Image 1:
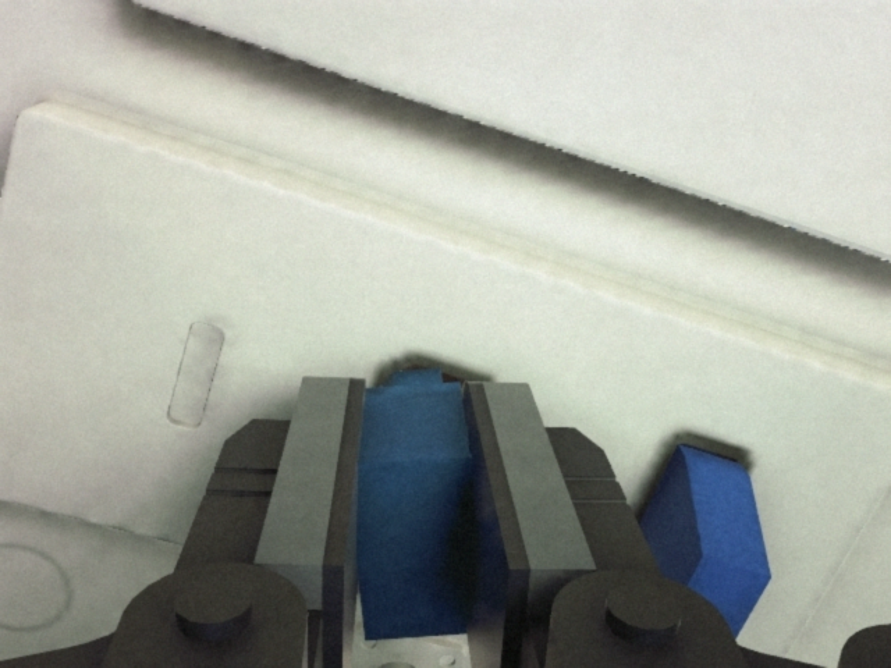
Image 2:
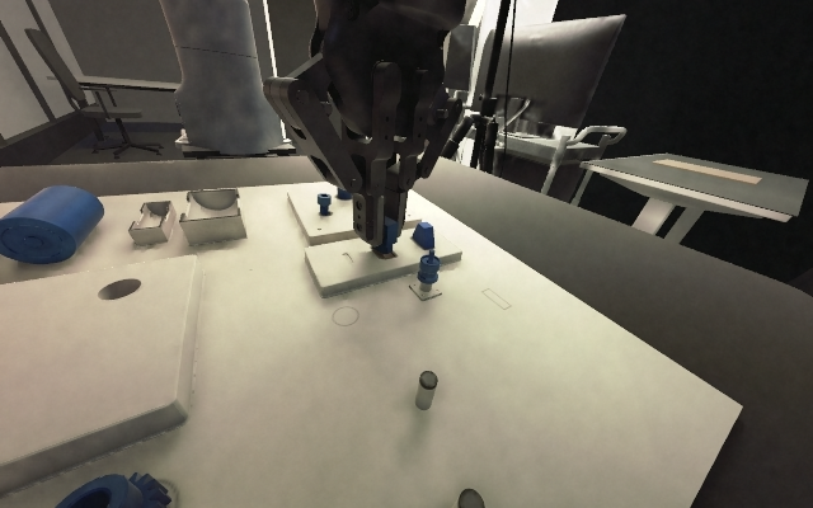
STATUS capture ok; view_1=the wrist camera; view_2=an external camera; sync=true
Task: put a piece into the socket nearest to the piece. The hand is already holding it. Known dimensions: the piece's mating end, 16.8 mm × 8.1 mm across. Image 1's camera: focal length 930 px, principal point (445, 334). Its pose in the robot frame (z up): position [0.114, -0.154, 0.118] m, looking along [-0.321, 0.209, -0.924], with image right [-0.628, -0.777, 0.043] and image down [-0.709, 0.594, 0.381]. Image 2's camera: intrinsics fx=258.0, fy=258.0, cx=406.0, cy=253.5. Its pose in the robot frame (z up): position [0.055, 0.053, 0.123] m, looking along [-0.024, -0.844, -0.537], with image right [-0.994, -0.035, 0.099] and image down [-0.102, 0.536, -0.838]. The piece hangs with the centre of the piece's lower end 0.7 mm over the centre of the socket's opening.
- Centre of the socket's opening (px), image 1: (414, 440)
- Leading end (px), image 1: (413, 430)
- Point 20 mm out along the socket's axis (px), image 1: (417, 531)
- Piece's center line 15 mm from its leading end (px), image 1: (414, 493)
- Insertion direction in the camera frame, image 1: [-0.04, -0.38, 0.92]
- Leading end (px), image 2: (381, 249)
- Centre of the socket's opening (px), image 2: (382, 251)
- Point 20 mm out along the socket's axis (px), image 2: (384, 228)
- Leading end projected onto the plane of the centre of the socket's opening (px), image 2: (381, 250)
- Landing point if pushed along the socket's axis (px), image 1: (413, 428)

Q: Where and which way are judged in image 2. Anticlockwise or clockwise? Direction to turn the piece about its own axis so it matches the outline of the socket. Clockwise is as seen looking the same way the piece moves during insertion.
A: Clockwise

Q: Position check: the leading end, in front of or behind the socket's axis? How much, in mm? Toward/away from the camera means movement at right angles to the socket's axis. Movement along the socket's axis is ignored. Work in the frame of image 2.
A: 1 mm behind

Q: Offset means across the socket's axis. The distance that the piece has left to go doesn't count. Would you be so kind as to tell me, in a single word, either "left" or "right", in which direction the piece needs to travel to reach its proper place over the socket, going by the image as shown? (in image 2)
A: right

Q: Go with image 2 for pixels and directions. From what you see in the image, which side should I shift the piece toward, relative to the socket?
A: The right

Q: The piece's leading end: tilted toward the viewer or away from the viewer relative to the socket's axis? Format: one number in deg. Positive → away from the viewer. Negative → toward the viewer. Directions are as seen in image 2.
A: -1

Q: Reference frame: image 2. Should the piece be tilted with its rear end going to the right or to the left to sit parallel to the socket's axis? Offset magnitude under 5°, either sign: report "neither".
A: neither
